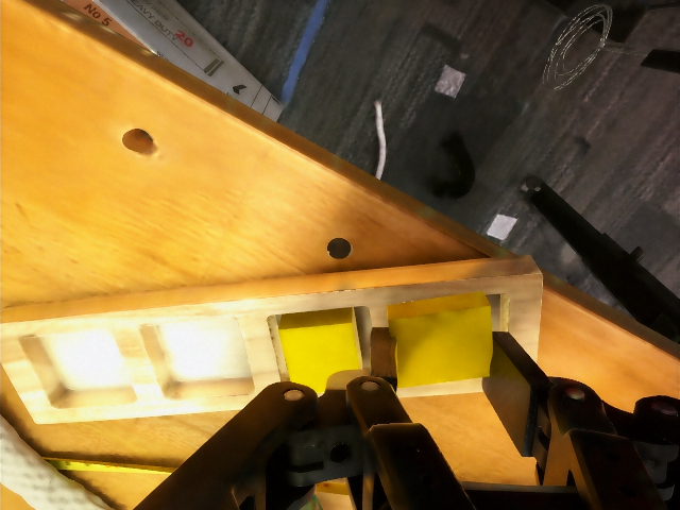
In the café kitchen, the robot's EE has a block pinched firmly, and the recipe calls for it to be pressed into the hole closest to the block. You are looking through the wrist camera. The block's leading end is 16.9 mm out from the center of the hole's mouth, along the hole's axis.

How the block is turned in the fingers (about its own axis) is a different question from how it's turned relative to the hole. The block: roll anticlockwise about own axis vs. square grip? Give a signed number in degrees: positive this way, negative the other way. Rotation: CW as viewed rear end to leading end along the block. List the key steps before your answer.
Across its leading end, its midline runs from [390, 338] to [485, 325]
Square in the fingers, that would run from [389, 330] to [485, 333]
So it's rolled about 12° anticlockwise
Final answer: 12

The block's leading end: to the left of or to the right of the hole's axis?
left

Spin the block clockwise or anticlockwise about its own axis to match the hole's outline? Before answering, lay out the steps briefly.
Across its leading end, its midline runs from [390, 338] to [485, 325]
Matched to the hole, that would run from [389, 336] to [485, 327]
So it's rolled about 3° anticlockwise
Final answer: clockwise

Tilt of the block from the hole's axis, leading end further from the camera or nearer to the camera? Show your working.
If it were straight, the block would be seen about 36° from end-on
It's seen about 31° from end-on
Its rear end leans 36 - 31 = 5° nearer to the camera, so its leading end points further from the camera
Final answer: further

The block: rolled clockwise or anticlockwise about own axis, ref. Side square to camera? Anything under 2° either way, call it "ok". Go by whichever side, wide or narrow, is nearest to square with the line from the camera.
clockwise

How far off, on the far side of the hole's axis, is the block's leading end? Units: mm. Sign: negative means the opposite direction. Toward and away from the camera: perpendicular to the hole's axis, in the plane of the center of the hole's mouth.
-17.8

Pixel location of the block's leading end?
[437, 332]

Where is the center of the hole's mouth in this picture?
[455, 339]

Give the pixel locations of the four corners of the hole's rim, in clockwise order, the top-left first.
[399, 301], [509, 292], [506, 375], [406, 382]

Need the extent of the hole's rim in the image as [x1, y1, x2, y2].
[399, 292, 509, 382]

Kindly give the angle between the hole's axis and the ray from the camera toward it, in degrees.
38°

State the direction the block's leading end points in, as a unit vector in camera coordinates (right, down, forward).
[0.03, -0.36, 0.93]

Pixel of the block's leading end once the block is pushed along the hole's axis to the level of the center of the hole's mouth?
[431, 305]

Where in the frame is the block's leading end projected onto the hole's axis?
[463, 368]
